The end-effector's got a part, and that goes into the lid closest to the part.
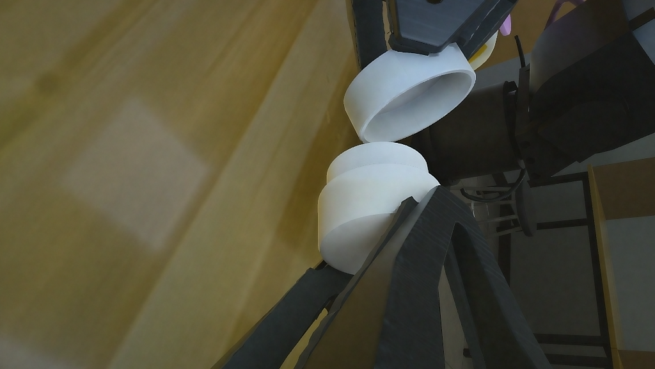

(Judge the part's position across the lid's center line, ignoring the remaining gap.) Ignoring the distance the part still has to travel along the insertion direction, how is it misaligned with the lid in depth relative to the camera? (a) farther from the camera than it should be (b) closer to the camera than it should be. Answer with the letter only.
a

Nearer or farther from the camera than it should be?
farther

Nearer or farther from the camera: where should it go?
nearer

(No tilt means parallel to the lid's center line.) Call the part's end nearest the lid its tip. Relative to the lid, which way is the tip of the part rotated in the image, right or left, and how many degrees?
Right, 14 degrees

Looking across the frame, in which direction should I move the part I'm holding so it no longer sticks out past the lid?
To the right.

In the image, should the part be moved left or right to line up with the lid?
Right

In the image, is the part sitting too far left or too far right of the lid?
Left

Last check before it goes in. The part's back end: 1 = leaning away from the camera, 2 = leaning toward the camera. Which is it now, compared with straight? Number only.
2
